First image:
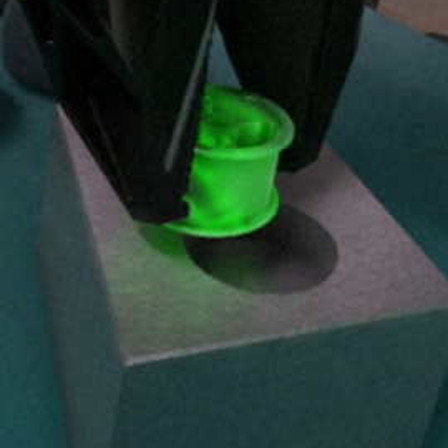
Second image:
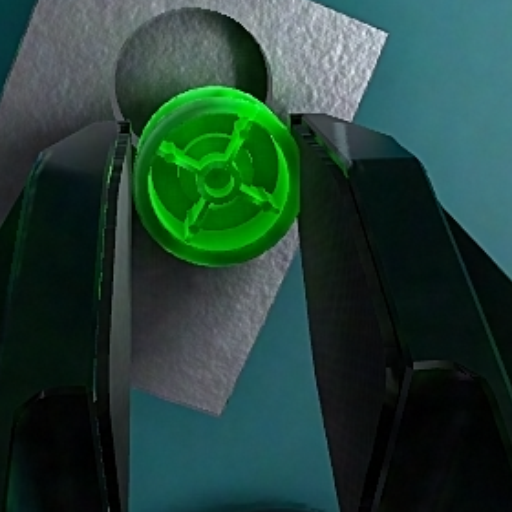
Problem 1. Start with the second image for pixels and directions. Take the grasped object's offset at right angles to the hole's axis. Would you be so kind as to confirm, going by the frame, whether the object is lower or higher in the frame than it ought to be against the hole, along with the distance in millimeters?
Lower, 9.3 mm
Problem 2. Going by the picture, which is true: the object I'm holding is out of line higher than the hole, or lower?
lower
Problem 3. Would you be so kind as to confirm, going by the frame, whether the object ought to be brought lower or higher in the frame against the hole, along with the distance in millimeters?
Higher, 9.3 mm
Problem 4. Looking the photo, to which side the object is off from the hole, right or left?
Right
